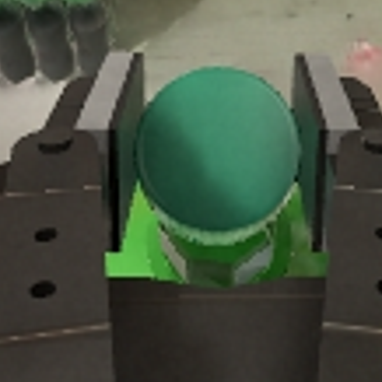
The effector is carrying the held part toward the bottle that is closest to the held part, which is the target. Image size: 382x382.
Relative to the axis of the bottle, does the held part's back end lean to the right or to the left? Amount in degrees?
0 degrees

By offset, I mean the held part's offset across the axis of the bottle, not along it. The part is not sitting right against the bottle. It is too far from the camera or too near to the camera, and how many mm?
Too far from the camera, by 3.7 mm.

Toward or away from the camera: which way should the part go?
Toward the camera

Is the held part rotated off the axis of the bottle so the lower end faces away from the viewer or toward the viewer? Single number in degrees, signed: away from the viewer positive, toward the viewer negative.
17

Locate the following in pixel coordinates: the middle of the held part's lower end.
(218, 161)

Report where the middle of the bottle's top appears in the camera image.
(220, 210)

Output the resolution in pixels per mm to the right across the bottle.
4.8

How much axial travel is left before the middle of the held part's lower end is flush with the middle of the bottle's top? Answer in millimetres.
14.4 mm

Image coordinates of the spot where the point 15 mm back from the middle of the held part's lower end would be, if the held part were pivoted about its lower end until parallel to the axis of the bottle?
(218, 124)

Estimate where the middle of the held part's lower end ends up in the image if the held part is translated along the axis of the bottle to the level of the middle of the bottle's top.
(217, 193)

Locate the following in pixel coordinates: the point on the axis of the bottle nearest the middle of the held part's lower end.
(220, 179)
